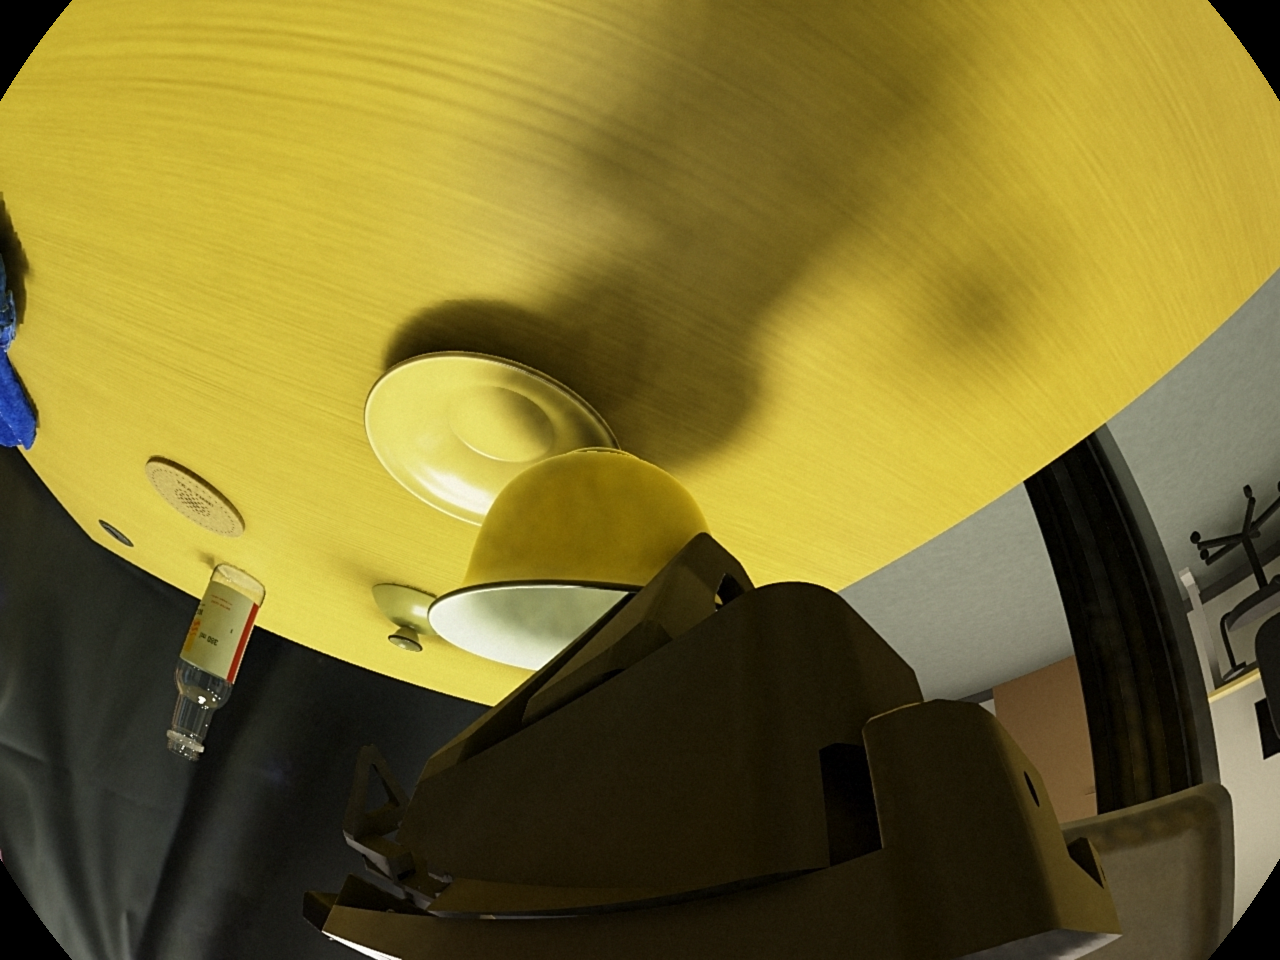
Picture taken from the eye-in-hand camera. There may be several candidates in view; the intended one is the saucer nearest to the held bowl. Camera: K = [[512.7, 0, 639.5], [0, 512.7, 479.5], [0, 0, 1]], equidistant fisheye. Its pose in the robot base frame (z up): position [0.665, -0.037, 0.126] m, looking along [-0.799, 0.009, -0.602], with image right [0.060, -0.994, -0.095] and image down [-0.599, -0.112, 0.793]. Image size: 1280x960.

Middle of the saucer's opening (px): [487, 461]
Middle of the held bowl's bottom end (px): [601, 477]
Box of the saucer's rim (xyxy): [368, 361, 617, 531]
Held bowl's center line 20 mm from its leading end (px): [598, 531]
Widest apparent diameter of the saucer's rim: 257 px
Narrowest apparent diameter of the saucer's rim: 156 px
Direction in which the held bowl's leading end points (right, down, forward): [0.01, -0.83, 0.55]
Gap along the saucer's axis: 4.1 mm
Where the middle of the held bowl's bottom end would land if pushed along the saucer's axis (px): [602, 467]
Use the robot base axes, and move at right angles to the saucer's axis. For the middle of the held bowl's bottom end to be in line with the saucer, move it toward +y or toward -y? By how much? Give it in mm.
40.8 mm +y
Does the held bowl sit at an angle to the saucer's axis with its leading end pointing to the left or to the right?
Left
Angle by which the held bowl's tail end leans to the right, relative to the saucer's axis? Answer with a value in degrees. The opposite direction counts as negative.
5.8
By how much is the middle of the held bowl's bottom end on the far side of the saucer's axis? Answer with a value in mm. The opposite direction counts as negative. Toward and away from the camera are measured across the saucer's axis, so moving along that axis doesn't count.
-13.7
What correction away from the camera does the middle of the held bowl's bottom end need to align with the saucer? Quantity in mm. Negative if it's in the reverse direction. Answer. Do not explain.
13.7
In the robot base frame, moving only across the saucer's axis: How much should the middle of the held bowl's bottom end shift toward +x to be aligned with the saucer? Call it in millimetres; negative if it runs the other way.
-3.7
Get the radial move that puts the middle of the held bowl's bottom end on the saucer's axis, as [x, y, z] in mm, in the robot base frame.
[-3.7, 40.8, 0.0]
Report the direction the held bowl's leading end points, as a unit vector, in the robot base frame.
[0.06, 0.09, -0.99]
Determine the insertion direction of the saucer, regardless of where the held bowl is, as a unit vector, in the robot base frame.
[0.00, 0.00, -1.00]
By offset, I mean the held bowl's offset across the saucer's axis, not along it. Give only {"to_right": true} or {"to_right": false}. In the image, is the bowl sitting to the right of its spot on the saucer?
{"to_right": true}
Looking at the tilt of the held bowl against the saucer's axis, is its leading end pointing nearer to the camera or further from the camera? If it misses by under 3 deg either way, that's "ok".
ok
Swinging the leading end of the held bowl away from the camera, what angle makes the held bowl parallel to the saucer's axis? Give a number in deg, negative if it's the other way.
1.8
